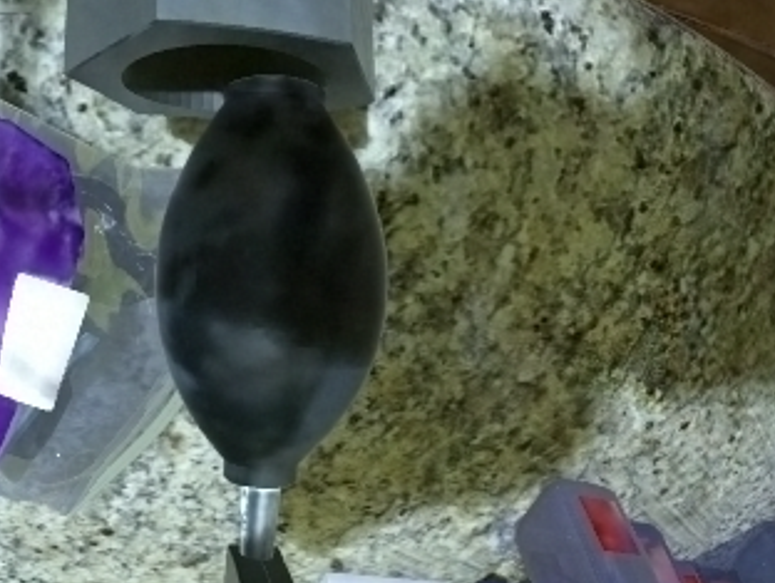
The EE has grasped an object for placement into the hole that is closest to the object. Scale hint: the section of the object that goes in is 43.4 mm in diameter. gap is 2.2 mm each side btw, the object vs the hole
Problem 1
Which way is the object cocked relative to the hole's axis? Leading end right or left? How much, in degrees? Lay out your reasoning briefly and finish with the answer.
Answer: Leading end at (273, 91)
50 mm back along its center line: (272, 292)
If it were straight, that would be at (269, 292)
The difference has a component of 2.8 px right
At about 4.32 px/mm, that's 2.8 / 4.32 = 0.6 mm
Its rear end leans asin(0.6 / 50) = 1° that way, so its leading end points left
Answer: 1 degree left
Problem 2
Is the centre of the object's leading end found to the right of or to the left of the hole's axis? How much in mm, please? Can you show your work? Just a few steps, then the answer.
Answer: Leading end at (273, 91), hole at (225, 82)
Gap along the axis ≈ 1.2 mm
Pushed straight in, it lands at (273, 86)
Its miss has a component of 48.4 px right
Scale that way ≈ 4.33 px/mm
Offset = 48.4 / 4.33 = 11.2 mm
Answer: 11.2 mm right
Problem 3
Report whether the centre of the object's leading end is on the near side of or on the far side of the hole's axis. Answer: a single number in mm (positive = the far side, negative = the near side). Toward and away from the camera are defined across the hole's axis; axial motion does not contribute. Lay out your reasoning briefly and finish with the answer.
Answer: Leading end at (273, 91), hole at (225, 82)
Gap along the axis ≈ 1.2 mm
Pushed straight in, it lands at (273, 86)
Its miss has a component of 2.2 px to the far side
Scale that way ≈ 1.37 px/mm
Offset = 2.2 / 1.37 = 1.6 mm
Answer: +1.6
